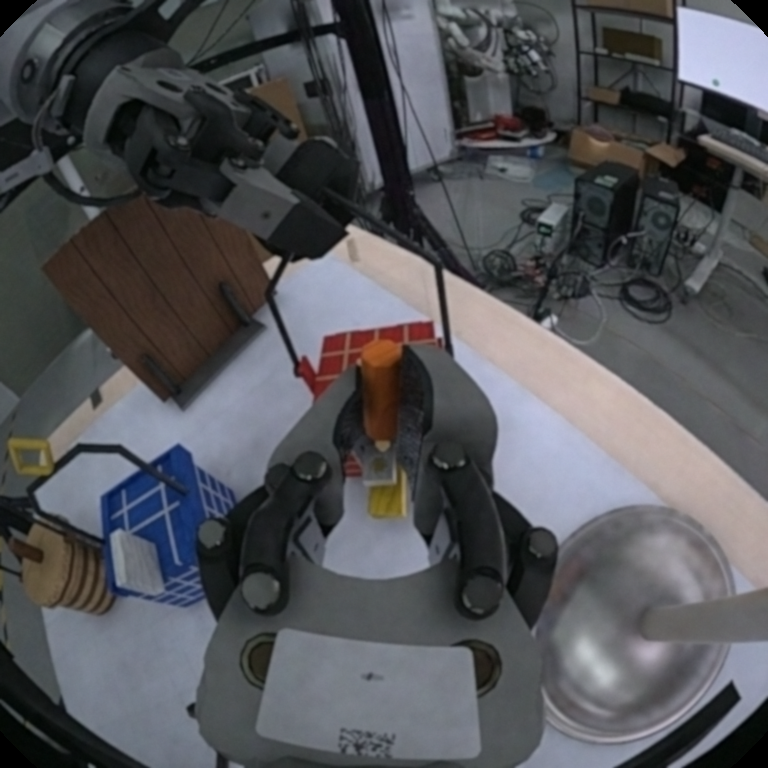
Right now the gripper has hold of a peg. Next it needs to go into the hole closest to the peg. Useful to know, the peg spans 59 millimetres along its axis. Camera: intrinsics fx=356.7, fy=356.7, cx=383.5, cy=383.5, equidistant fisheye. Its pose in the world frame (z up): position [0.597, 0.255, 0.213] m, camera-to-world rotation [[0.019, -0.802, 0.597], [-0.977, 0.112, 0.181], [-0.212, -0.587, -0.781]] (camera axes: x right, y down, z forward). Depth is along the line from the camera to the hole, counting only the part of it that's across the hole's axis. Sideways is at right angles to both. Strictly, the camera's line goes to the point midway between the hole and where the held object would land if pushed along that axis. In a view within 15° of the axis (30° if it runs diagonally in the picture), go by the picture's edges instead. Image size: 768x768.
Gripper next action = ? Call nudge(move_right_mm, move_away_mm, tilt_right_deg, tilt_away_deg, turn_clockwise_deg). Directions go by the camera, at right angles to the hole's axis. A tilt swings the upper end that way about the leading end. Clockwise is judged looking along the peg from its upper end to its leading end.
nudge(-5.6, 5.5, -13, 1, 0)
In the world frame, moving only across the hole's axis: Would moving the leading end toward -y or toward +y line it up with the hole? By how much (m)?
0.0075 m +y
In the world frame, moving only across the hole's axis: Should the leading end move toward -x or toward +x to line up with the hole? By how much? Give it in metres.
0.0025 m +x
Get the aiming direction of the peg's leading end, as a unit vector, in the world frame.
[-0.09, 0.21, -0.97]
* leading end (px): (382, 448)
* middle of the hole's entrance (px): (378, 464)
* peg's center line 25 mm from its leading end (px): (382, 414)
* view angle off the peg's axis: 31°
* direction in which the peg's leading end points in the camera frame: [0.00, 0.66, 0.75]
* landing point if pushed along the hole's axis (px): (392, 467)
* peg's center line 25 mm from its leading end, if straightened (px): (368, 420)
